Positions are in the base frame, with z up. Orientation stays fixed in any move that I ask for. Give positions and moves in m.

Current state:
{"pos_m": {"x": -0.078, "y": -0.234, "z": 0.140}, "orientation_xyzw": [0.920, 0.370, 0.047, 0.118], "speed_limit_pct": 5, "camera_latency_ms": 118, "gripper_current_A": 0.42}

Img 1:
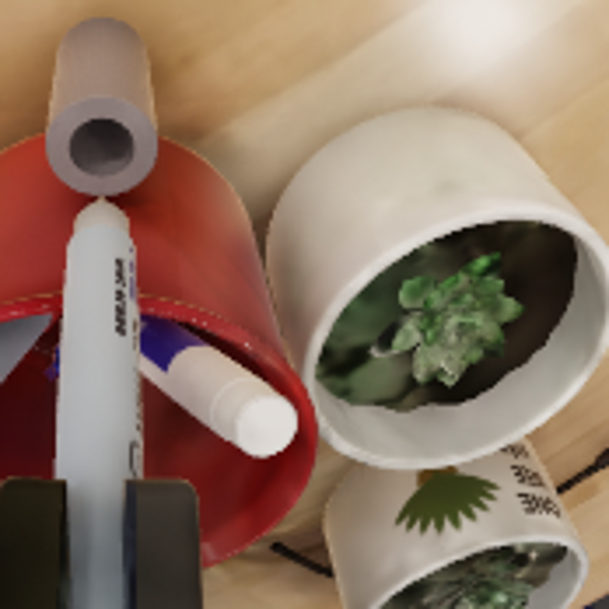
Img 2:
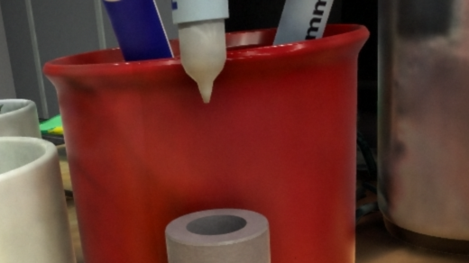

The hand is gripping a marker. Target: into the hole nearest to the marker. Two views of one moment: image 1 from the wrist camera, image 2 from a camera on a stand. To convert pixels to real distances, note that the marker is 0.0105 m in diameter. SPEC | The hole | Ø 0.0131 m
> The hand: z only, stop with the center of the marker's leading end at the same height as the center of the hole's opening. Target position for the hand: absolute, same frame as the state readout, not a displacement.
{"x": -0.078, "y": -0.234, "z": 0.113}

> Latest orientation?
[0.920, 0.370, 0.047, 0.118]
